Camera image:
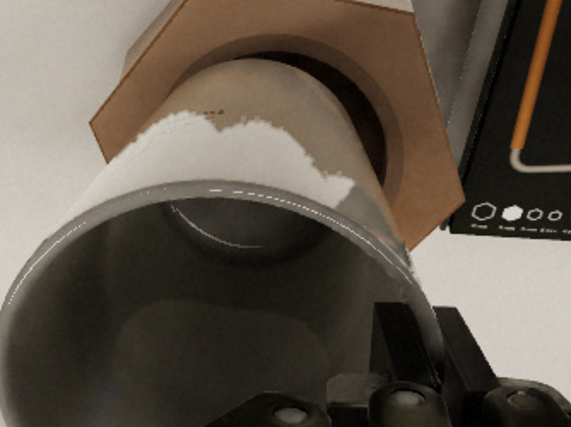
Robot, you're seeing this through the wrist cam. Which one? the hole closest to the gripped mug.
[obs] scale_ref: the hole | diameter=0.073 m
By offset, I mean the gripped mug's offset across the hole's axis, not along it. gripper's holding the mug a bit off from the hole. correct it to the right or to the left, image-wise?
to the right
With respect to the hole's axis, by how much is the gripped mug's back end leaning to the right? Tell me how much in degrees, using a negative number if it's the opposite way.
+3.5
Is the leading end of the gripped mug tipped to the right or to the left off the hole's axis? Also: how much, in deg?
3.5 degrees left
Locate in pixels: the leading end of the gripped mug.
(253, 165)
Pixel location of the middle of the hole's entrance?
(275, 162)
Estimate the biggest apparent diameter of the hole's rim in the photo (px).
220
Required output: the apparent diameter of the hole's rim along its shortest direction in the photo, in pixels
208
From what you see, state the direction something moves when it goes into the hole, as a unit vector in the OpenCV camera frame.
[0.11, -0.41, 0.91]
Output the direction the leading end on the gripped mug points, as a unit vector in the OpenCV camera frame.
[0.05, -0.42, 0.91]
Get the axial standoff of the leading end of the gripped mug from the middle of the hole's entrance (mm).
5
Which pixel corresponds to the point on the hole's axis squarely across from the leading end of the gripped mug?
(274, 166)
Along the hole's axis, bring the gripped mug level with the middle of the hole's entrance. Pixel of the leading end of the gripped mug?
(254, 160)
